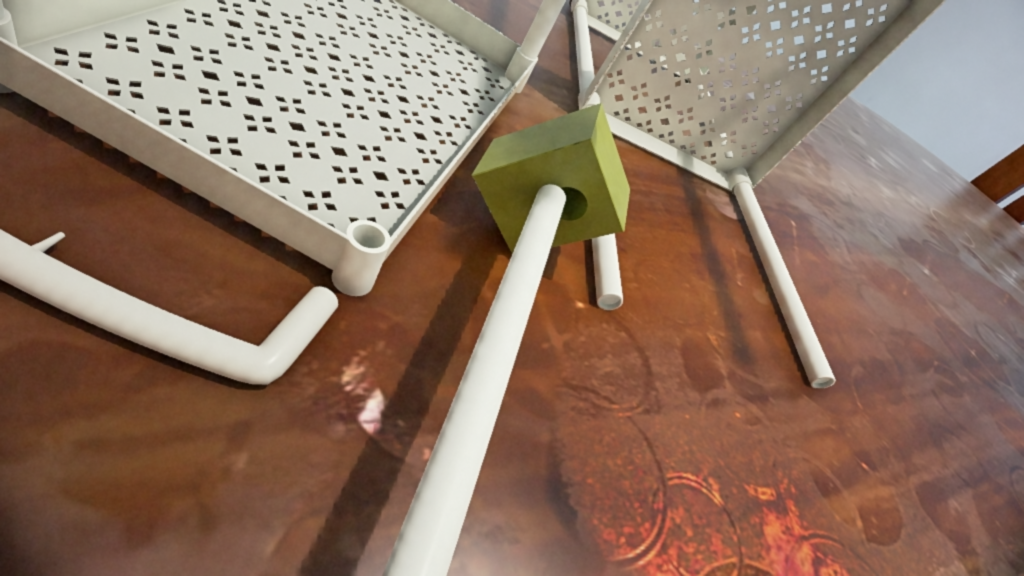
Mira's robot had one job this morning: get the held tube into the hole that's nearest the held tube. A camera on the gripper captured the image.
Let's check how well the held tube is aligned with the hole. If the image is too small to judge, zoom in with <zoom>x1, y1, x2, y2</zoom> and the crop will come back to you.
<zoom>480, 150, 600, 270</zoom>
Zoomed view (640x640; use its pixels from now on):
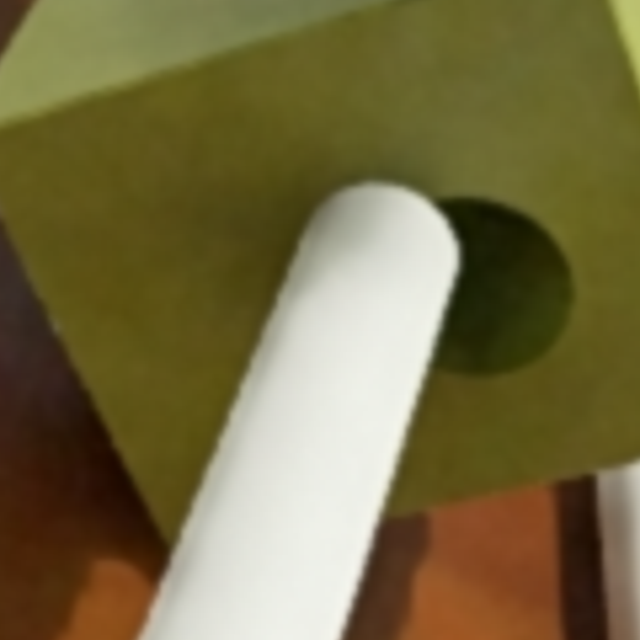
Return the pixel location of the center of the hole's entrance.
(471, 289)
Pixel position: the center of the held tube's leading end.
(380, 252)
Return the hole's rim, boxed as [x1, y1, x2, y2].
[369, 197, 574, 376]
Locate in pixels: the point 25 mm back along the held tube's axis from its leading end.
(332, 384)
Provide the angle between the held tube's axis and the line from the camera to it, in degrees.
31.4
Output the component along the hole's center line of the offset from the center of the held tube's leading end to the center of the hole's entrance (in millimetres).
2
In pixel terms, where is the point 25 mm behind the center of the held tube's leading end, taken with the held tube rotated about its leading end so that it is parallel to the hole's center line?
(332, 387)
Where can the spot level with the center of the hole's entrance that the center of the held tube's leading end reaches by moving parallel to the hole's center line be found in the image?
(384, 241)
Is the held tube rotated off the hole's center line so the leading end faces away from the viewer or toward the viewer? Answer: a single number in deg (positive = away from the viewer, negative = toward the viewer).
0.7
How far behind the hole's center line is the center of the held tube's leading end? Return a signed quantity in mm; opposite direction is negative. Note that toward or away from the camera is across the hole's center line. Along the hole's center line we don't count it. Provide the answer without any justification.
-2
